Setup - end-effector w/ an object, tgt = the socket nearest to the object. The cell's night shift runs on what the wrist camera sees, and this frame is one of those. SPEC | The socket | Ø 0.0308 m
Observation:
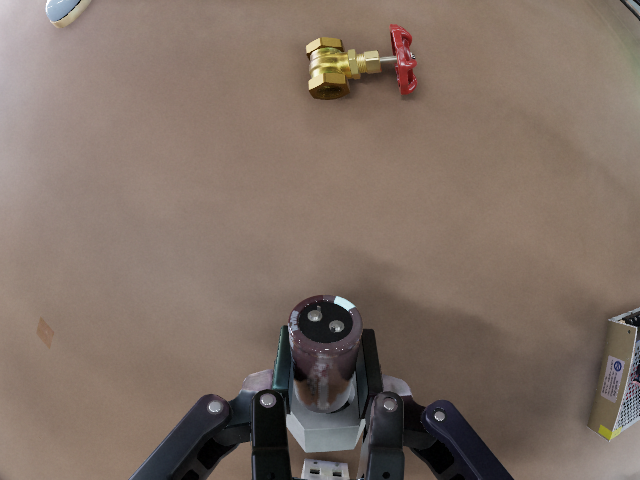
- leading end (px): (322, 389)
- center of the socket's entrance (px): (327, 391)
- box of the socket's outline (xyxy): [300, 370, 354, 413]
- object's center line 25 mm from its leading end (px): (323, 366)
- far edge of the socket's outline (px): (328, 370)
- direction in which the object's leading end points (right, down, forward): [-0.01, 0.81, 0.59]
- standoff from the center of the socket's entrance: 10 mm
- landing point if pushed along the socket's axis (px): (322, 399)
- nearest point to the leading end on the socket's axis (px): (328, 381)

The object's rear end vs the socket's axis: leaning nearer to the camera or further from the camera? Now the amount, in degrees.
8° nearer

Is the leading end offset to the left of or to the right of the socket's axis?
left

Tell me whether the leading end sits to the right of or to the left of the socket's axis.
left

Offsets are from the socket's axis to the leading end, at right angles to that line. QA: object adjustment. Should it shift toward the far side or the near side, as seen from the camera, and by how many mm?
Far side, 6 mm

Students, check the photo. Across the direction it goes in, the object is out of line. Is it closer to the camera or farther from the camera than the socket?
Closer
